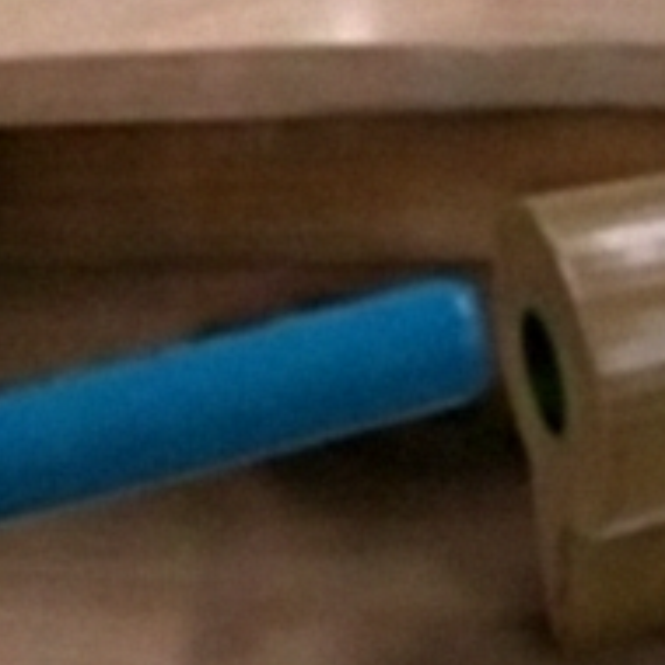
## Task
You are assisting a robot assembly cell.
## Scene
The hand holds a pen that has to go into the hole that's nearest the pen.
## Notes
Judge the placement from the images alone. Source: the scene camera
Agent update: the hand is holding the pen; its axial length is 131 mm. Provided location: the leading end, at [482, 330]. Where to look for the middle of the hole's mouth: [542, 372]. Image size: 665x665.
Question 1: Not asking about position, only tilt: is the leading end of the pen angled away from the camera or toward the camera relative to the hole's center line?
toward
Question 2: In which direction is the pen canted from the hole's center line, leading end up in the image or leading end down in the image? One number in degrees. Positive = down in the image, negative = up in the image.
-3
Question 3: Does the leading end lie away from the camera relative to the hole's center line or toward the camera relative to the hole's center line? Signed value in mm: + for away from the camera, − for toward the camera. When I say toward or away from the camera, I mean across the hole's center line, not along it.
-10.8
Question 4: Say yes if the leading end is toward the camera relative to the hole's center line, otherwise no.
yes
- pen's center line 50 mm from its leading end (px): [91, 432]
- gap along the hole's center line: 9.2 mm
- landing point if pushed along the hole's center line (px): [552, 316]
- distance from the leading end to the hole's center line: 12.8 mm
